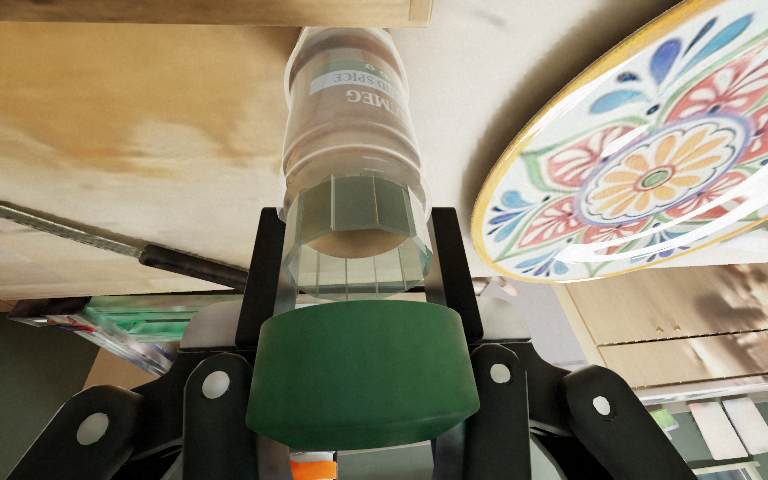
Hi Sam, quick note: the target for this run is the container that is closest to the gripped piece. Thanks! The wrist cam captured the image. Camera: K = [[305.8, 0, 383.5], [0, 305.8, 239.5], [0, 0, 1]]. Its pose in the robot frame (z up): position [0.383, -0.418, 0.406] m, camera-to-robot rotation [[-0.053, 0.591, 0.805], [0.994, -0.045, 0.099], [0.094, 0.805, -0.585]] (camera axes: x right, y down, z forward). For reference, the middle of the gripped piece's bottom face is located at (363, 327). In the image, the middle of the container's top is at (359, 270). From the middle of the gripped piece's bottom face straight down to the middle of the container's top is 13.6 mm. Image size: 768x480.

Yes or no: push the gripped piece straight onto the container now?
No. Swing the gripped piece's rear end 8.4 degrees toward the viewer, pivoting on its leading end. Then slide it straight on.
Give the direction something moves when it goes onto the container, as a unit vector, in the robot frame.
[0.00, 0.00, -1.00]
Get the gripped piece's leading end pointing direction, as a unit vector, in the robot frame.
[-0.15, 0.02, -0.99]
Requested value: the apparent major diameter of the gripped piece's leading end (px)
200 px
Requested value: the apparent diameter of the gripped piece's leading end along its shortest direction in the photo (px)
44 px
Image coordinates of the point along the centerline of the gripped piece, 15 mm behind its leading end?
(366, 409)
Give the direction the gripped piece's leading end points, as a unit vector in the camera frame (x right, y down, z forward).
[-0.06, -0.88, 0.46]
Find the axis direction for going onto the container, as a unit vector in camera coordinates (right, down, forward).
[-0.09, -0.81, 0.59]
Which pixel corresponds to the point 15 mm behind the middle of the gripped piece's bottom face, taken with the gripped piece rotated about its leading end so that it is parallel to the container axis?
(368, 409)
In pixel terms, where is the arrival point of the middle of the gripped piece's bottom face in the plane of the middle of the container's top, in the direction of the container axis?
(360, 270)
